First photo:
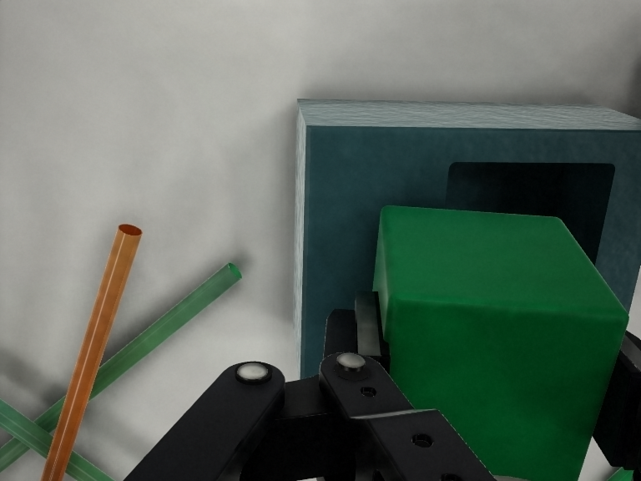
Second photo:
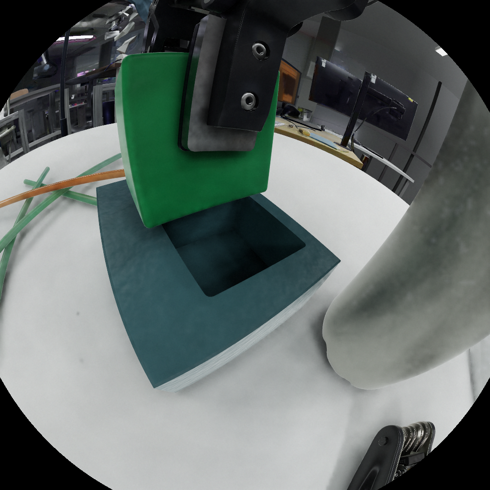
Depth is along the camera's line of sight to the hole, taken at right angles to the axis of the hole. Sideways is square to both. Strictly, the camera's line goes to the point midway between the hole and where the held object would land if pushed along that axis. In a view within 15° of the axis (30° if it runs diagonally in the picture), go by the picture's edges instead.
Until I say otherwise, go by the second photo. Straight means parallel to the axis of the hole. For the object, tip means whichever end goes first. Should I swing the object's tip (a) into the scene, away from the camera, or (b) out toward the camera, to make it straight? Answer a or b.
a
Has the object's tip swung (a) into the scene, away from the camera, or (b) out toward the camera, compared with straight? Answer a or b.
b
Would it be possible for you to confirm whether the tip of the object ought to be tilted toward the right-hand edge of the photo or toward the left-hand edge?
It ought to be tilted toward the left-hand edge.
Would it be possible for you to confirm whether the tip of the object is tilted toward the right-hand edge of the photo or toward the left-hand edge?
It is tilted toward the right-hand edge.
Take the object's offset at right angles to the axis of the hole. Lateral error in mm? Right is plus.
-19.7 mm
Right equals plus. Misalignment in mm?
-19.7 mm
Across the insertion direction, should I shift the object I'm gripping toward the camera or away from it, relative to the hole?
I should shift it toward the camera.
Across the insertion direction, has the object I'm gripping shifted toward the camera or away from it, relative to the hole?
It has shifted away from the camera.
